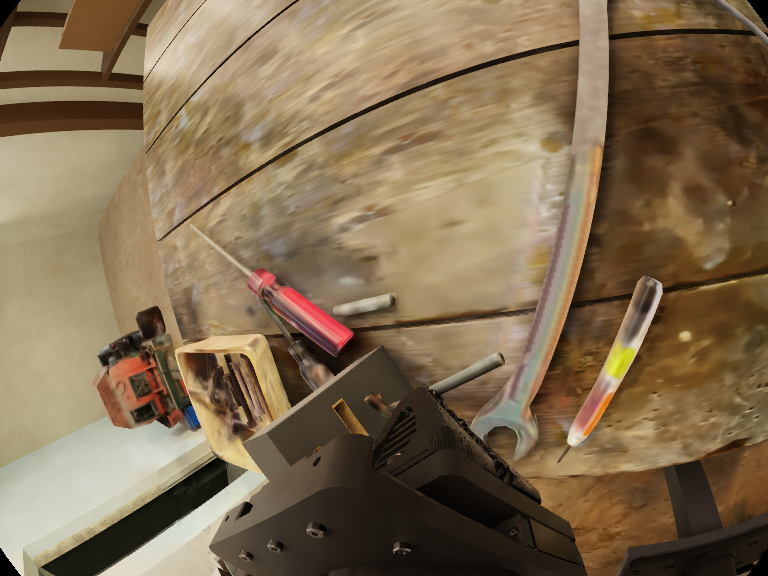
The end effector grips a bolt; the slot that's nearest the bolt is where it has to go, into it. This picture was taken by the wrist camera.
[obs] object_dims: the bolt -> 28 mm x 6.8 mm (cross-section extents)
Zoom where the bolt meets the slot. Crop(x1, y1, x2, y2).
crop(220, 260, 510, 550)
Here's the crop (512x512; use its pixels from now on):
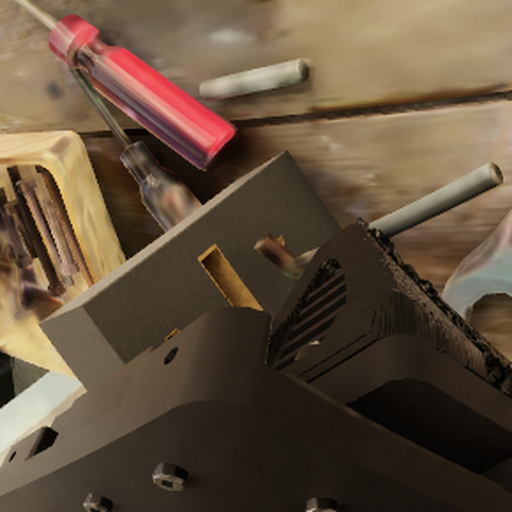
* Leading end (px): x=287, y=270
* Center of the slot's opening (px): x=235, y=290
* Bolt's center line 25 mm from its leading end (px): x=339, y=248
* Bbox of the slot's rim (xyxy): [200, 247, 268, 333]
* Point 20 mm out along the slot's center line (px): x=275, y=274
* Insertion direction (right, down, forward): [-0.68, 0.52, 0.51]
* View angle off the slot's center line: 41.9°
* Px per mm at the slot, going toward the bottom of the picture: 3.0
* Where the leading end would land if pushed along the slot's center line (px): x=250, y=285
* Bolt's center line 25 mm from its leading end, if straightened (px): x=346, y=245
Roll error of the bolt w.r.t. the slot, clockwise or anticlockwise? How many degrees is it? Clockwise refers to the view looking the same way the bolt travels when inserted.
14.9° anticlockwise
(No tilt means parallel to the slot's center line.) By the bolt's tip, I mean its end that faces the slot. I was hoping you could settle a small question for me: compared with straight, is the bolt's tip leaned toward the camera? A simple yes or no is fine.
No
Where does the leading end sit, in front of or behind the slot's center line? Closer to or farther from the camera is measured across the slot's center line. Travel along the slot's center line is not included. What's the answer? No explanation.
Behind
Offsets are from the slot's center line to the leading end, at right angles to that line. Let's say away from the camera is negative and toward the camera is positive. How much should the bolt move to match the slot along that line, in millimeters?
+7 mm
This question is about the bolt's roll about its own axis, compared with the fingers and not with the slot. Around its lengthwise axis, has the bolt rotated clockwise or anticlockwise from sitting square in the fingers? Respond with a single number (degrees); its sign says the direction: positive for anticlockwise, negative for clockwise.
-3.5
